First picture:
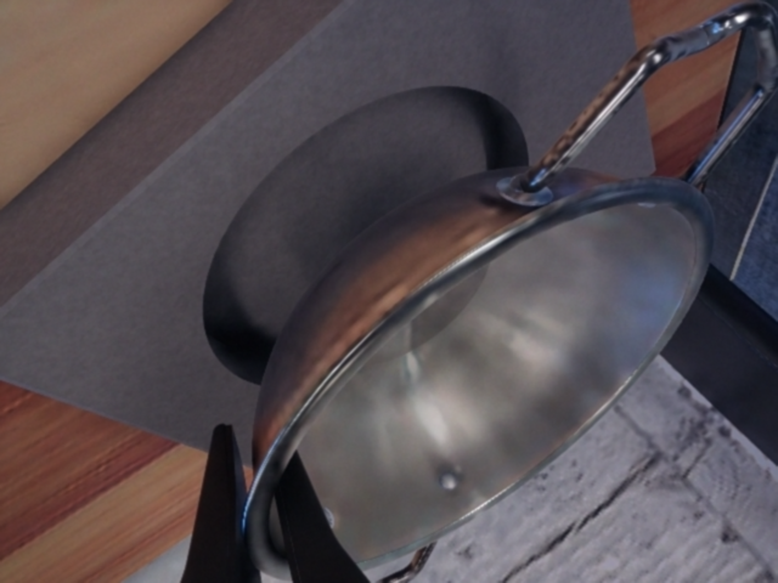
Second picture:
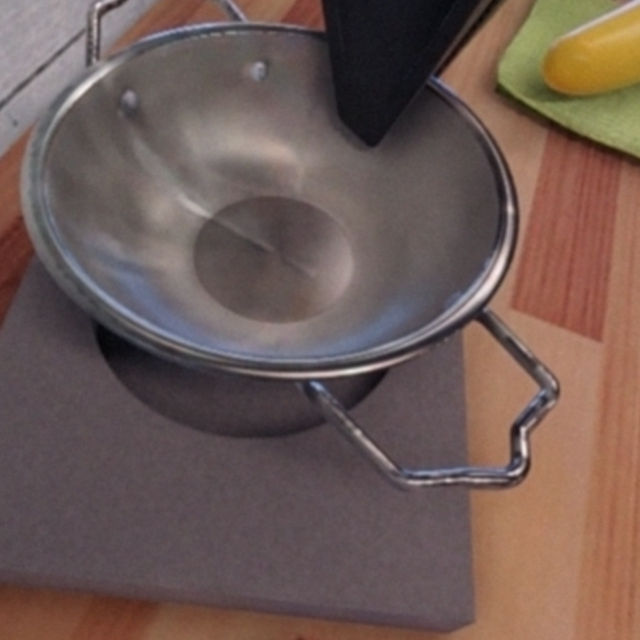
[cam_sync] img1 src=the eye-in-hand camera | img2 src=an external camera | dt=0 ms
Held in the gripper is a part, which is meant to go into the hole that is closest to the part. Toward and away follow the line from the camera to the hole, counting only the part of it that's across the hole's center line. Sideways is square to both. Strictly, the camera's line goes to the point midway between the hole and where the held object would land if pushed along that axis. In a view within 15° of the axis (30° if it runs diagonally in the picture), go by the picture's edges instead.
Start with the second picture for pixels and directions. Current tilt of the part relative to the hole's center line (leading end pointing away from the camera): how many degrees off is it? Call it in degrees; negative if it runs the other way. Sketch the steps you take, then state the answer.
If it were straight, the part would be seen about 38° from end-on
It's seen about 39° from end-on
Its rear end leans 39 - 38 = 1° away from the camera, so its leading end points towards the camera
So: -1

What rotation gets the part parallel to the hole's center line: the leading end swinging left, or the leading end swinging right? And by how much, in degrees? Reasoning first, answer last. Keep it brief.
Leading end at [274, 256]
30 mm back along its center line: [285, 163]
If it were straight, that would be at [285, 164]
The difference has a component of 0.9 px left
At about 5.06 px/mm, that's 0.9 / 5.06 = 0.2 mm
Its rear end leans asin(0.2 / 30) = 0° that way
So: 0°
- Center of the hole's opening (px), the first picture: [380, 256]
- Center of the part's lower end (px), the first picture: [411, 294]
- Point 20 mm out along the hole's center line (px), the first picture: [434, 319]
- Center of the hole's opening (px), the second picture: [254, 290]
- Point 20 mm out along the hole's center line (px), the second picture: [259, 240]
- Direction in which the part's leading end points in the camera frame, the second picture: [-0.15, 0.58, 0.80]
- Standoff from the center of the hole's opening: 14.7 mm
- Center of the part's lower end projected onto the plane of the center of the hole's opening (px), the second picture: [270, 291]
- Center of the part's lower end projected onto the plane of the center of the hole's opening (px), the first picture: [371, 248]
